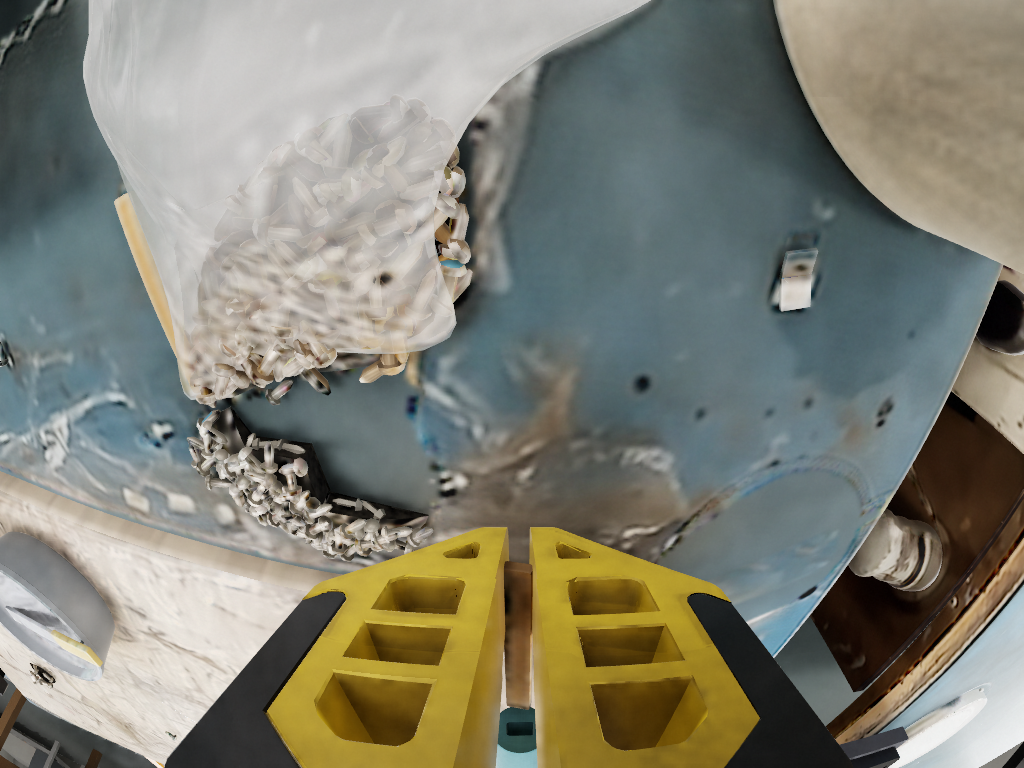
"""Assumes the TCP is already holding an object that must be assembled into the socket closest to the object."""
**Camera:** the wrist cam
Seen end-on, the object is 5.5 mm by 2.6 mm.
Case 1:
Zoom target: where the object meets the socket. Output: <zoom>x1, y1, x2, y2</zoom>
<zoom>420, 618, 570, 768</zoom>
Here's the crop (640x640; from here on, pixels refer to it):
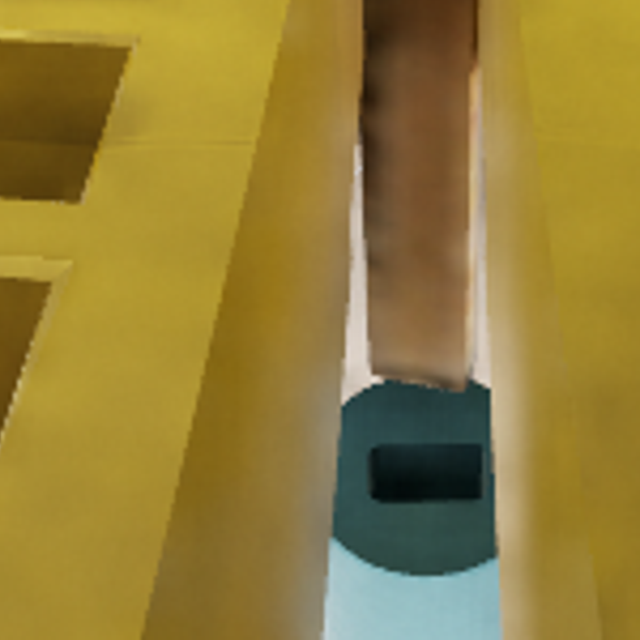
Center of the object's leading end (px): (422, 369)
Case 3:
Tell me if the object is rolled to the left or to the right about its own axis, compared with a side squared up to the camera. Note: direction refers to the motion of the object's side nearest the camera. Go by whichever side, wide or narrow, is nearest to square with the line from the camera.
Left
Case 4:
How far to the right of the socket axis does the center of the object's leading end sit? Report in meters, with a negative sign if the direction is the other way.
-0.0003
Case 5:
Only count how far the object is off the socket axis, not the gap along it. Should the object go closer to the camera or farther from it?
Closer
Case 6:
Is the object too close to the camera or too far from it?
Too far
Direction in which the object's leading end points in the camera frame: [0.01, 0.92, 0.39]
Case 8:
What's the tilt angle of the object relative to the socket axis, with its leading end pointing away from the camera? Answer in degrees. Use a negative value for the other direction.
-5
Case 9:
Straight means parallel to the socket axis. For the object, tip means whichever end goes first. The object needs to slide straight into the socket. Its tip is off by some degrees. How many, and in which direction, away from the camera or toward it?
5 degrees, toward the camera.
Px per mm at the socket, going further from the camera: 15.2
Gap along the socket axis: 0.0096 m
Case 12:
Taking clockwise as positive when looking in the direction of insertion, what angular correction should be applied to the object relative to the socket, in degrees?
-13°
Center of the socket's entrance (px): (427, 472)
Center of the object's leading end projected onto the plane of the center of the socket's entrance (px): (422, 441)
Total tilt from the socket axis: 5°
